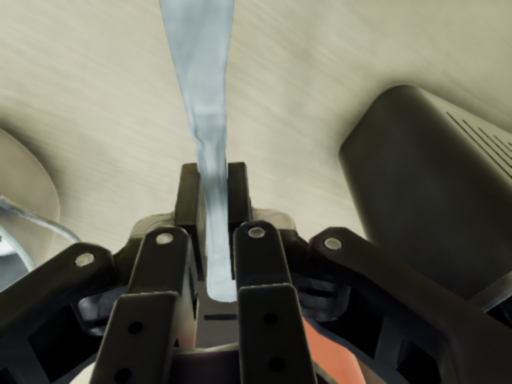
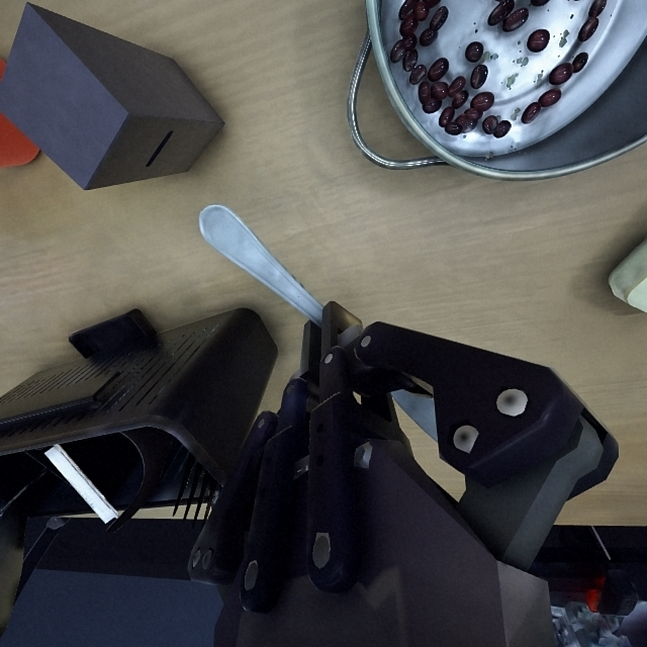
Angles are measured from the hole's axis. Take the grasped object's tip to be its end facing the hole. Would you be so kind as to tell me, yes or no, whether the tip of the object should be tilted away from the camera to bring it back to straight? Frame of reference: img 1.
No

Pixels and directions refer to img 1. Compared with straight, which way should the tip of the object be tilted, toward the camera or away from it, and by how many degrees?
Toward the camera, 6°

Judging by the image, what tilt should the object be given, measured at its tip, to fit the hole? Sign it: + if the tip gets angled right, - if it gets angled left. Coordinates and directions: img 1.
-8°

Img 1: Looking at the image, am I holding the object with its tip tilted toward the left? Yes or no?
No

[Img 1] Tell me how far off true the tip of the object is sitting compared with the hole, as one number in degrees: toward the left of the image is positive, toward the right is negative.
-8°

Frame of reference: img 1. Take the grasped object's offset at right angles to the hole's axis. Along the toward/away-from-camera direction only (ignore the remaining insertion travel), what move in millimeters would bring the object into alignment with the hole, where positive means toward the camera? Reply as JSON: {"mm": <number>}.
{"mm": -7.5}

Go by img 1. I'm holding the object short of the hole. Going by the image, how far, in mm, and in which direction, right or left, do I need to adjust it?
2.5 mm, left

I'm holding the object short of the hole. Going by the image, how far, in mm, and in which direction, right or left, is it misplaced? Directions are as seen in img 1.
2.5 mm, right

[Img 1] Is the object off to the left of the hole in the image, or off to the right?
It's off to the right.
